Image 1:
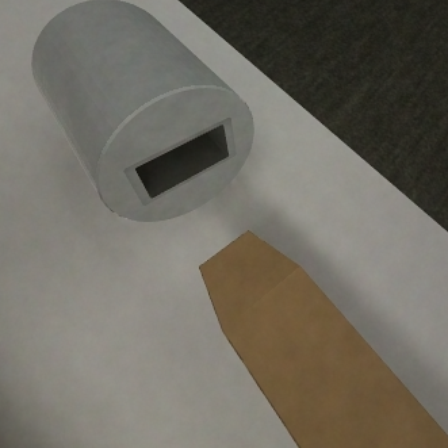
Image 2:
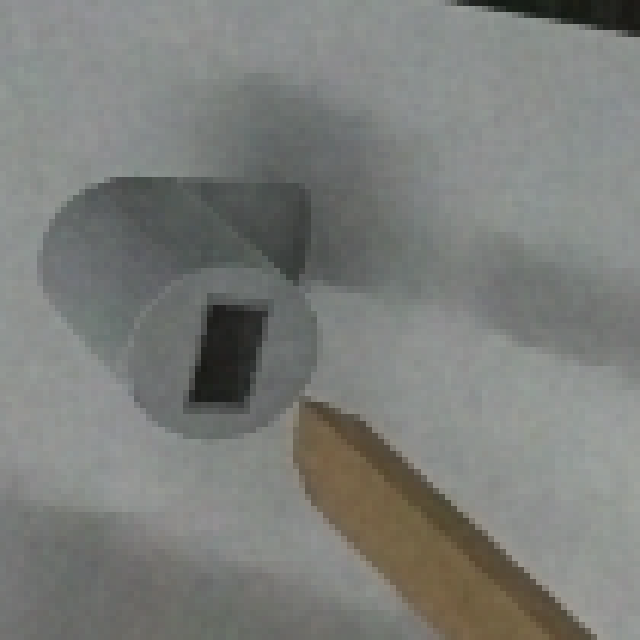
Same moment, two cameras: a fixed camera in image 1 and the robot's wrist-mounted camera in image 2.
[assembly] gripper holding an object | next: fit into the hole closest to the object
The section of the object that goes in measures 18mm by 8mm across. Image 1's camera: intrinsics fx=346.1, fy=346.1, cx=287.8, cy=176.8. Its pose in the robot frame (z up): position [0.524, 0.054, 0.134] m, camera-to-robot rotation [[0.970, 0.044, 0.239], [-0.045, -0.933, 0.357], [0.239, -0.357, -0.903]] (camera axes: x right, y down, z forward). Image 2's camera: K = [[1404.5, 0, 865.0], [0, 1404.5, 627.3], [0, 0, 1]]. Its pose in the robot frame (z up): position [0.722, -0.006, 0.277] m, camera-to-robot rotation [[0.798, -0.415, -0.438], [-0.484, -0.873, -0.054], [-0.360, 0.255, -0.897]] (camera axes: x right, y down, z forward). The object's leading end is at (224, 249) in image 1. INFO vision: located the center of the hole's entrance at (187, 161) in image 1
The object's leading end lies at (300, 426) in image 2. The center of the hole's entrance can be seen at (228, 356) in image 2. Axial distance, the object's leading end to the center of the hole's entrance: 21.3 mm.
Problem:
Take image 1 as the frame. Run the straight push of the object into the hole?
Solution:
Not yet. Roll the object 5° clockwise, as seen from its back end. Move the object 5.1 mm to the right and 4.6 mm toward the viewer. Then guide it straight in.
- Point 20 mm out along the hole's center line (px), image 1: (235, 221)
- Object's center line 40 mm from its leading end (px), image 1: (364, 433)
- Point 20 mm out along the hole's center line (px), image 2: (275, 403)
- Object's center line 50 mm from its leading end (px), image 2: (436, 559)
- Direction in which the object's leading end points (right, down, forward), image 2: [-0.68, -0.54, 0.49]
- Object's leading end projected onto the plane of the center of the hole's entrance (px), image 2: (250, 376)
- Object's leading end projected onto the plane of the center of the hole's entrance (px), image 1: (176, 184)
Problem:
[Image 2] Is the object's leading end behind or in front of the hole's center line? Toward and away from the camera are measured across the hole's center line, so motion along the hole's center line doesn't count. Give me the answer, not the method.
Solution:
Behind
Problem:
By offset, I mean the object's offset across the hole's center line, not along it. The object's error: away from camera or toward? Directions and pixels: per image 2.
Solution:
Away from the camera.
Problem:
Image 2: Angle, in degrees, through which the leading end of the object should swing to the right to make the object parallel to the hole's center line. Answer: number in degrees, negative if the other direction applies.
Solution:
1
